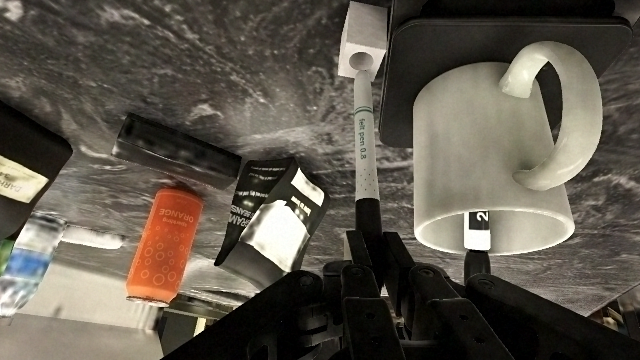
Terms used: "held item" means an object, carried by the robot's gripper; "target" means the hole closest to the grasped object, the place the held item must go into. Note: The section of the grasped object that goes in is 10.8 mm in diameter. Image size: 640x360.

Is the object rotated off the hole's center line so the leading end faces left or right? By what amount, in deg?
5° left

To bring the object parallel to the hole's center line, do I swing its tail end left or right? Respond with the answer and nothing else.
left

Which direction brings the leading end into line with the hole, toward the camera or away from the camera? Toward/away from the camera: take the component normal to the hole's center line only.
toward

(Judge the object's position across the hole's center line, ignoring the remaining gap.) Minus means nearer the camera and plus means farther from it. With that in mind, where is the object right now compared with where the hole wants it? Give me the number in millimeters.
+8.3 mm

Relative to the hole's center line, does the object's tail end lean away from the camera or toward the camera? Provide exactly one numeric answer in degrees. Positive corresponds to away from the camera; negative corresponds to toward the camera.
1

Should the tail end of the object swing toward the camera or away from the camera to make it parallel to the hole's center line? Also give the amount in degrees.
1° toward

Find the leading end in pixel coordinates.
[361, 73]

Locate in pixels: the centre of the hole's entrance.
[361, 61]

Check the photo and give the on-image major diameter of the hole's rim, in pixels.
25

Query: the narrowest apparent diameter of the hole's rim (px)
19

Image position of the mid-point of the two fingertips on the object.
[369, 249]

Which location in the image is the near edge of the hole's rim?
[361, 51]

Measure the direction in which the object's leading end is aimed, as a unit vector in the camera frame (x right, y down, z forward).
[0.02, -0.90, 0.44]

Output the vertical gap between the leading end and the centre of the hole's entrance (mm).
1.0

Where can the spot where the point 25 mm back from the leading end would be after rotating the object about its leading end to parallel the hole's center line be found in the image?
[359, 104]

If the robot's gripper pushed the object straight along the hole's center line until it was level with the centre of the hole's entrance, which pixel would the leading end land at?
[362, 71]

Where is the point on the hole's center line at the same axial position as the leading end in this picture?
[361, 62]

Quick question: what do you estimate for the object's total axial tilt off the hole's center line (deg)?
5
